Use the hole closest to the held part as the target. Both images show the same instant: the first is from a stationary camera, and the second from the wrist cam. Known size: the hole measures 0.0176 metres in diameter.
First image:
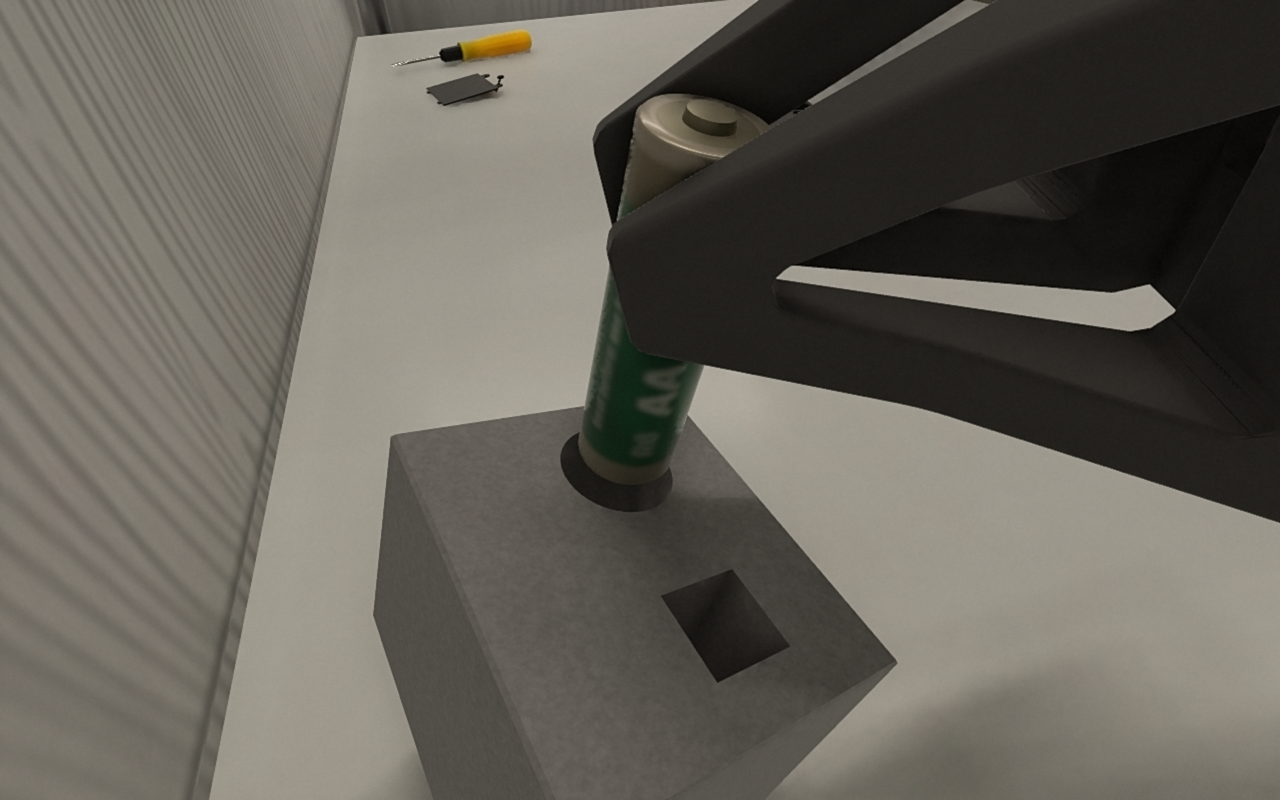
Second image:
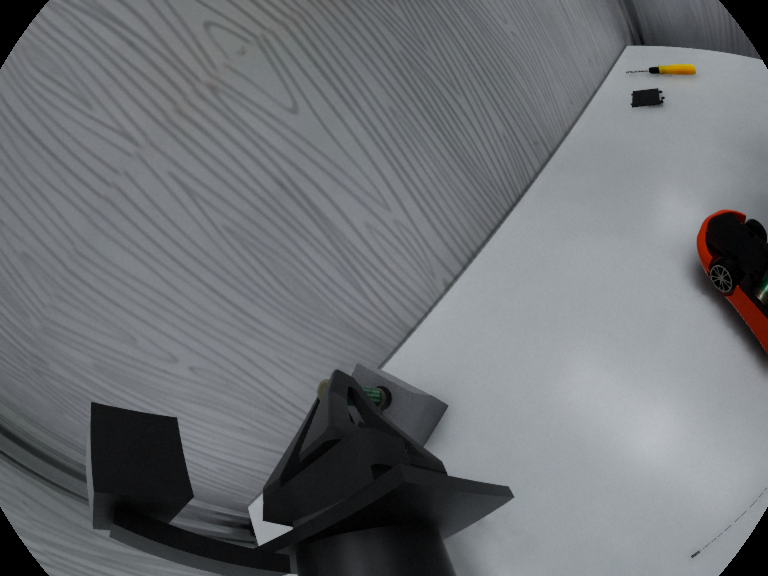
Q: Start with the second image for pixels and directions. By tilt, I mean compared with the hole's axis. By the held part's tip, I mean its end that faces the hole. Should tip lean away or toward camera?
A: away
